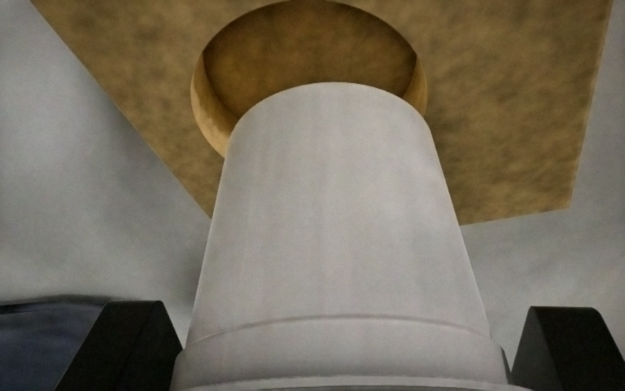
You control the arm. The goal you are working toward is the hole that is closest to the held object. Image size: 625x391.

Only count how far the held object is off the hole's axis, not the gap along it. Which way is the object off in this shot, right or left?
It's off to the right.
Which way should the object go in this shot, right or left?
It should go left.
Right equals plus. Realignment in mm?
-4 mm
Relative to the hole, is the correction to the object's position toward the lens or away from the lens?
Toward the lens
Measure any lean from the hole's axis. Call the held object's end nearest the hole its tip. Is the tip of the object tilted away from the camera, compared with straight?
No
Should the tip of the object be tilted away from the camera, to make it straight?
Yes
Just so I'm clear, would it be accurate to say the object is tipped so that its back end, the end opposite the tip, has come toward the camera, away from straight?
No
